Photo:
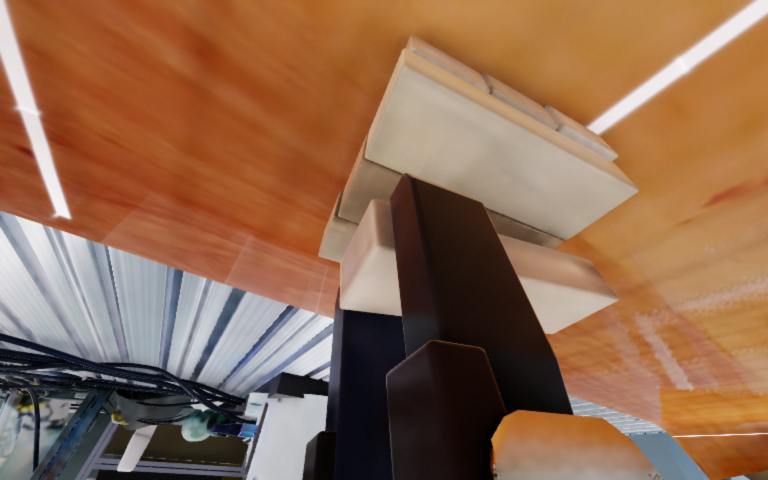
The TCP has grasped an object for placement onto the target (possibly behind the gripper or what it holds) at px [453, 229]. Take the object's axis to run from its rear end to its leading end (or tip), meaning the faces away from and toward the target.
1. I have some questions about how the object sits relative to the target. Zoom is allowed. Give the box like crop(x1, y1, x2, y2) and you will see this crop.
crop(250, 0, 720, 470)
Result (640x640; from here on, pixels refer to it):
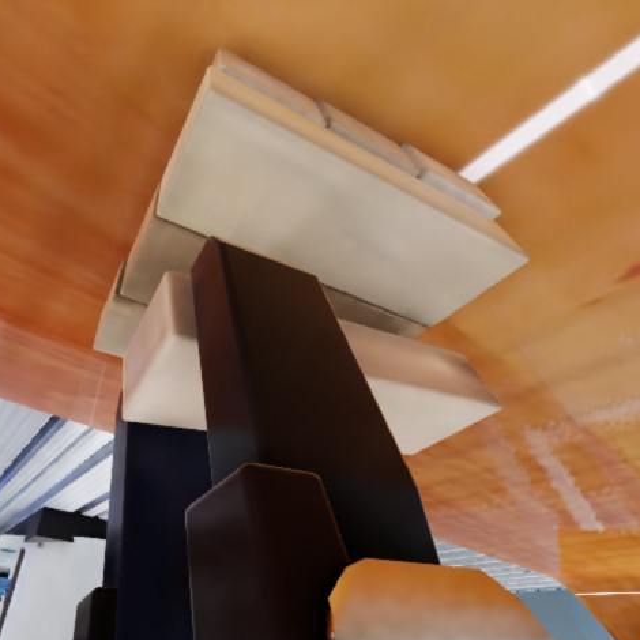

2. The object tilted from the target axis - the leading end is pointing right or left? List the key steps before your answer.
Leading end at [304, 354]
10 mm back along its center line: [320, 393]
If it were straight, that would be at [313, 393]
The difference has a component of 7.2 px right
At about 5.24 px/mm, that's 7.2 / 5.24 = 1.4 mm
Its rear end leans asin(1.4 / 10) = 8° that way, so its leading end points left
Answer: left

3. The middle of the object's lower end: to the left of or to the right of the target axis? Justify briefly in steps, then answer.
Leading end at [304, 354], target at [277, 312]
Gap along the axis ≈ 14.1 mm
Pushed straight on, it lands at [294, 308]
Its miss has a component of 17.3 px right
Scale that way ≈ 4.21 px/mm
Offset = 17.3 / 4.21 = 4.1 mm
Answer: right

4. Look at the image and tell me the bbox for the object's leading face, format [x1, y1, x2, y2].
[122, 267, 462, 404]

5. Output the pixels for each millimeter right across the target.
4.2

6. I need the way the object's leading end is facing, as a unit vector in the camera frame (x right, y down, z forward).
[-0.10, -0.73, 0.67]

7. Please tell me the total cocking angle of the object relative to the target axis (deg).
8
